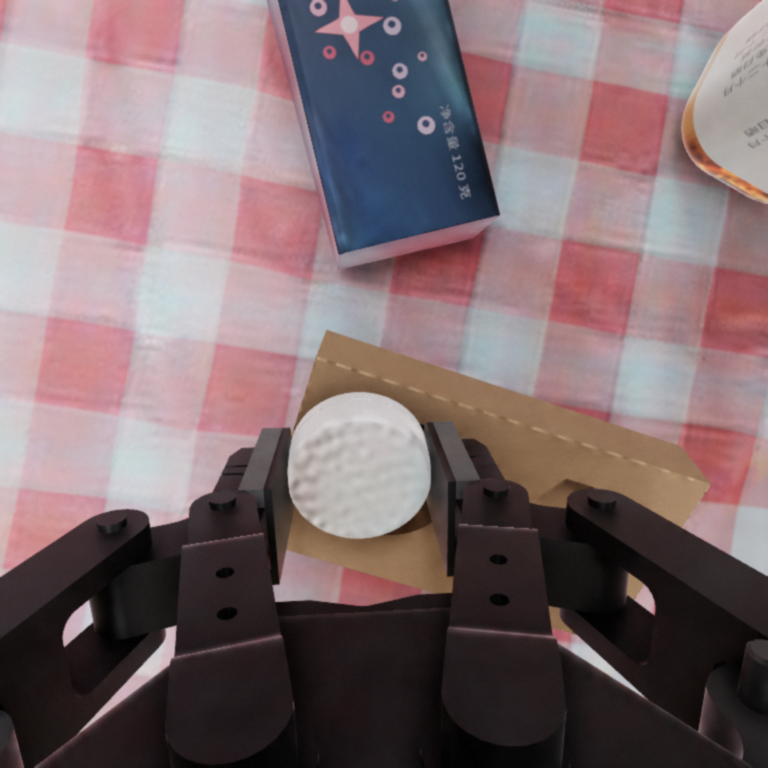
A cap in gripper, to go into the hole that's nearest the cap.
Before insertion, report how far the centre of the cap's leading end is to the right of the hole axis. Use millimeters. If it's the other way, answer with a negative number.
-8.4
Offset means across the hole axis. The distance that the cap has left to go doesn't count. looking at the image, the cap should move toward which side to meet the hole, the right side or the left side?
the right side
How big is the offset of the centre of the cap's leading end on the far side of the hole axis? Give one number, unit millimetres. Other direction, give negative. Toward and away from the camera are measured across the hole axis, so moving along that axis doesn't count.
-10.0
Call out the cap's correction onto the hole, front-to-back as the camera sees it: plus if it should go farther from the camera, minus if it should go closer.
+10.0 mm
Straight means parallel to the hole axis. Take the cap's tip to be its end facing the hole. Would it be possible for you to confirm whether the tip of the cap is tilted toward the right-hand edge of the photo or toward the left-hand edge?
It is tilted toward the left-hand edge.
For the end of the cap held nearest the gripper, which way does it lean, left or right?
right
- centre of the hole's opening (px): (387, 478)
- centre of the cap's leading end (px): (358, 453)
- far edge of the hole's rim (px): (380, 534)
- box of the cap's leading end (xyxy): [290, 391, 426, 510]
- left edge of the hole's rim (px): (318, 470)
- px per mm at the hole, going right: 3.6
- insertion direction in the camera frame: [0.04, -0.41, 0.91]
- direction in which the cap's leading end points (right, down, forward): [-0.06, -0.41, 0.91]
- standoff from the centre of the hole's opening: 5.3 mm
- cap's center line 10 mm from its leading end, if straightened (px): (355, 474)
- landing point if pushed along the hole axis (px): (360, 443)
